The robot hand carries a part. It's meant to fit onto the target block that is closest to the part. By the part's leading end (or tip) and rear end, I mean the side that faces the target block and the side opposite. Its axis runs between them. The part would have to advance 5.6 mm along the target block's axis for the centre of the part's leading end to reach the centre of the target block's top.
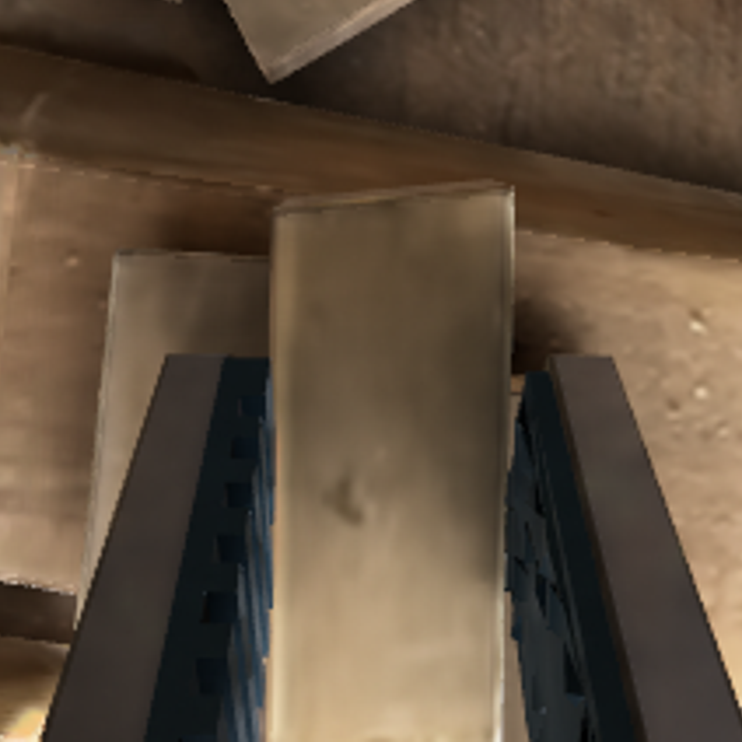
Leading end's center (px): (385, 425)
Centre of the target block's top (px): (200, 449)
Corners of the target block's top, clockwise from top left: (110, 245), (322, 255), (296, 670), (66, 661)
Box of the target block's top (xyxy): [66, 245, 322, 670]
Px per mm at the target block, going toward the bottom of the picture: 9.4
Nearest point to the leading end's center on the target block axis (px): (188, 461)
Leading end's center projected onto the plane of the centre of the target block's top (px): (385, 415)

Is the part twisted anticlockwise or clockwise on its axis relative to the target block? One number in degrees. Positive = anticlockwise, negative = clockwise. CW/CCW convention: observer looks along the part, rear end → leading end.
1.7

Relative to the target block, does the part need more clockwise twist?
Yes.

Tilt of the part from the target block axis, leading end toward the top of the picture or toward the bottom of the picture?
Up

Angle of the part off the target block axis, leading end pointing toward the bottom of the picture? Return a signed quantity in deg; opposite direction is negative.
-8.8

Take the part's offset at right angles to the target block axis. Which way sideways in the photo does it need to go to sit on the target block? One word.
left

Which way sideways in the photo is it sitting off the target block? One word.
right

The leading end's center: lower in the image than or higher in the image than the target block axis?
Higher

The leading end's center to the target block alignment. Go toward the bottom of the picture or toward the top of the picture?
Down
